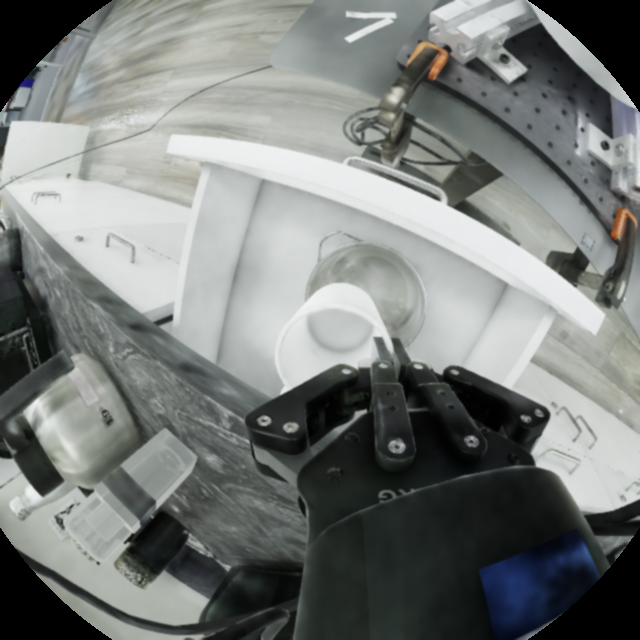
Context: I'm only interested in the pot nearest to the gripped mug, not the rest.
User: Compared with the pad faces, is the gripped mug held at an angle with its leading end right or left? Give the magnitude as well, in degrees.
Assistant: 2.8 degrees right
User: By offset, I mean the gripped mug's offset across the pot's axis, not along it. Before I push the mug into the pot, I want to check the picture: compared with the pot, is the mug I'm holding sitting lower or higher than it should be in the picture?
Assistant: lower
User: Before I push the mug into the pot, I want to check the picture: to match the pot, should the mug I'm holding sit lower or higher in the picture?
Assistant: higher
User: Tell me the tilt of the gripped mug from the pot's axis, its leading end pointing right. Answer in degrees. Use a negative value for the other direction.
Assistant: -10.4
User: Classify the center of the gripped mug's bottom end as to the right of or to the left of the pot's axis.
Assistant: left
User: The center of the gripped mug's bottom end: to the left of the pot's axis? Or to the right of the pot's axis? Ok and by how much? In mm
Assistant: 16.3 mm left
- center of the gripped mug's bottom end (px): (340, 318)
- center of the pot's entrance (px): (363, 305)
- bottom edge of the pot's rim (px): (360, 358)
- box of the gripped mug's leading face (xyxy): [304, 282, 377, 352]
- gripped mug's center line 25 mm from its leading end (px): (339, 328)
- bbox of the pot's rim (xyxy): [308, 246, 422, 358]
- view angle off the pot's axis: 16.4 degrees
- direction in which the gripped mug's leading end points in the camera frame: [0.12, -0.32, 0.94]
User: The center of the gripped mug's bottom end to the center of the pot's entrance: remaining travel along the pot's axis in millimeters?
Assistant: Can't tell exactly at this size: about 16 to 42 mm. A closer look would help.
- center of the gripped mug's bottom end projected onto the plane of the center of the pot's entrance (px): (347, 310)
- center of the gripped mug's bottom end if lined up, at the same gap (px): (359, 313)
